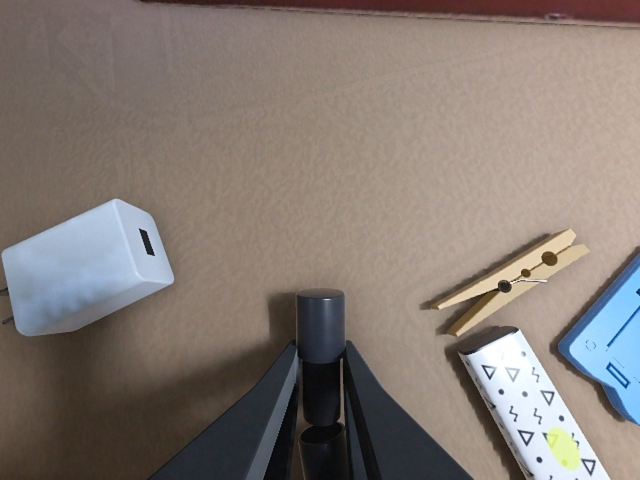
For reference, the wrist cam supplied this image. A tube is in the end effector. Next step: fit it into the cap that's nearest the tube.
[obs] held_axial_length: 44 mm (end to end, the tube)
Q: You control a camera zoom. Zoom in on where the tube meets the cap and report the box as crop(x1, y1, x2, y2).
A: crop(250, 260, 460, 470)
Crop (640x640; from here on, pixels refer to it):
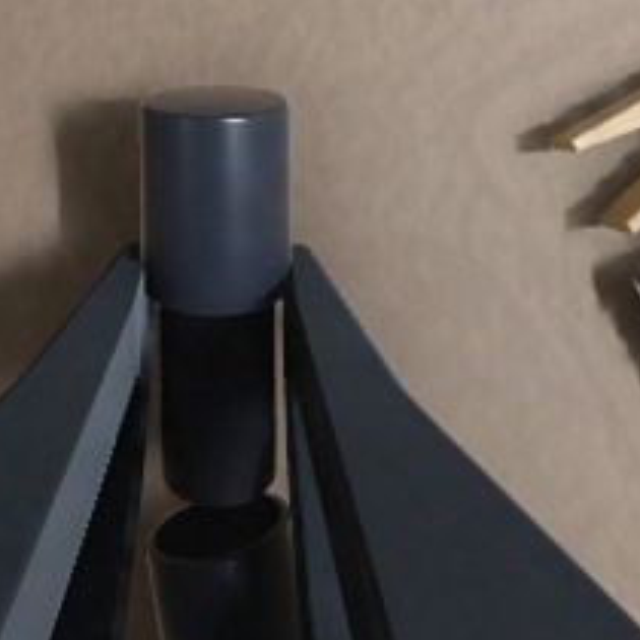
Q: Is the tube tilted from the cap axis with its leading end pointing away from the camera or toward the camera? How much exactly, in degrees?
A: Away, 15°
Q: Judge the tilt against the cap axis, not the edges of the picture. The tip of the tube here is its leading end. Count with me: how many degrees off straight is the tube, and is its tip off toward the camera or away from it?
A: 15 degrees, away from the camera.
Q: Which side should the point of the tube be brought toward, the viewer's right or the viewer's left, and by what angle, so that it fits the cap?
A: The viewer's right, 9°
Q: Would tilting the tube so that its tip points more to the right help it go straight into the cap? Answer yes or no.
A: yes
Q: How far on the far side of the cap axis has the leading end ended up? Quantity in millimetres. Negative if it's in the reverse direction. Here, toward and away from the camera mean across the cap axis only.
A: -2.9
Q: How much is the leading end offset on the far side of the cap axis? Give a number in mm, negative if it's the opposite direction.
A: -2.9
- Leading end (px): x=218, y=467
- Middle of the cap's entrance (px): x=217, y=524
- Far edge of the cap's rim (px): x=213, y=497
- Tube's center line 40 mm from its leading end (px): x=215, y=129
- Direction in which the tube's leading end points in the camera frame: [0.01, 1.00, 0.02]
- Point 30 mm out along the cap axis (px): x=170, y=262
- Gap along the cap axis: 6.9 mm
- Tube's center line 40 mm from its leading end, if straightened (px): x=156, y=126
